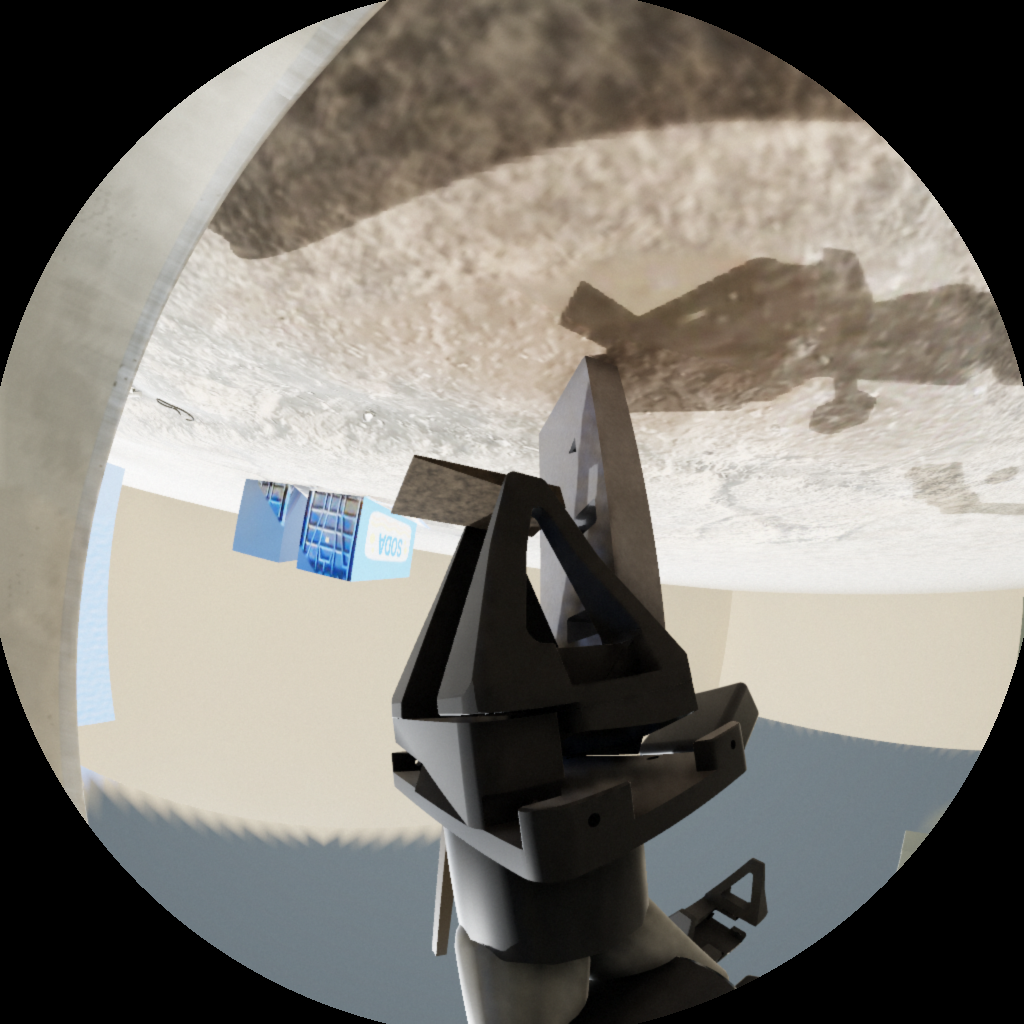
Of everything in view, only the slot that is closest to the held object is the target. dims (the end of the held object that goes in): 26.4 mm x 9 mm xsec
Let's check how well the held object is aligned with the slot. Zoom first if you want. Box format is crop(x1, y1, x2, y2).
crop(350, 330, 620, 600)
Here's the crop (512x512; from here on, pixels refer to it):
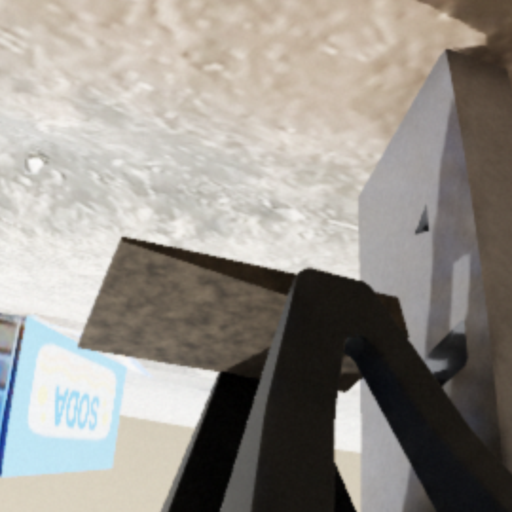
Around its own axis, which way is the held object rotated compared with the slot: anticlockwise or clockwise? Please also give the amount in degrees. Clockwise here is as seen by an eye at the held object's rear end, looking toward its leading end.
Anticlockwise, 4°
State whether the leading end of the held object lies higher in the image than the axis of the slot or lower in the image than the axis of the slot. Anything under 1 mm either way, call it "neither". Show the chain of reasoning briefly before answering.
Leading end at (372, 347), slot at (434, 370)
Gap along the axis ≈ 14.5 mm
Pushed straight in, it lands at (435, 359)
Its miss has a component of 10.8 px toward the top of the picture
Scale that way ≈ 4.73 px/mm
Offset = 10.8 / 4.73 = 2.3 mm
=> Higher
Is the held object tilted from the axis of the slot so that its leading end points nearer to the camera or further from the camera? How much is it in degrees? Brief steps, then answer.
If it were straight, the held object would be seen about 70° from end-on
It's seen about 58° from end-on
Its rear end leans 70 - 58 = 12° nearer to the camera, so its leading end points further from the camera
=> Further, 12°
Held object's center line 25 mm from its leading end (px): (261, 327)
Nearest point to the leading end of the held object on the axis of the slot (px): (371, 358)
